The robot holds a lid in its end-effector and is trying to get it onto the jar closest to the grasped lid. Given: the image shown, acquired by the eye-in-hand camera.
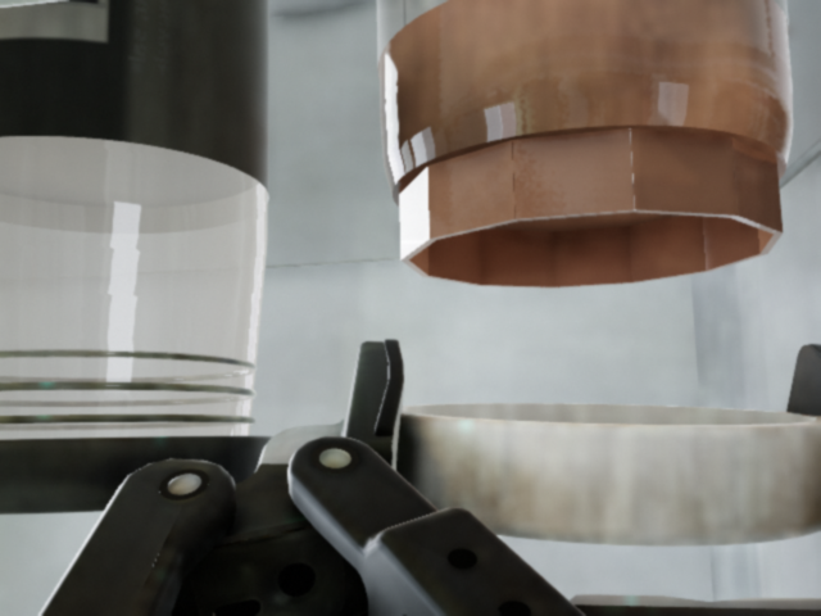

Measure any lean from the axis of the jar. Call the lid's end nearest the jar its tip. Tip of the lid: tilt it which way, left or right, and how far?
3° to the left
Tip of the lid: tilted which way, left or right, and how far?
3° to the right
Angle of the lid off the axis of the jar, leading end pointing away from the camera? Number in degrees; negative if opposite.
-4
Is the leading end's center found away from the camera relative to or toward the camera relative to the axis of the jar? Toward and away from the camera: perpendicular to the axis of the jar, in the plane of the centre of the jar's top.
toward
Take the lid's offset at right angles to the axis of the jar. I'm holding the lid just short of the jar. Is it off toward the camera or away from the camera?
It's off toward the camera.
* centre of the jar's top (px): (584, 257)
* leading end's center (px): (599, 411)
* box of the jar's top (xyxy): [404, 210, 780, 288]
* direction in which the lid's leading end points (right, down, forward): [0.01, -1.00, 0.06]
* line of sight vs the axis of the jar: 79°
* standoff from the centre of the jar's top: 28.3 mm
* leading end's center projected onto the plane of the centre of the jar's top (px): (591, 251)
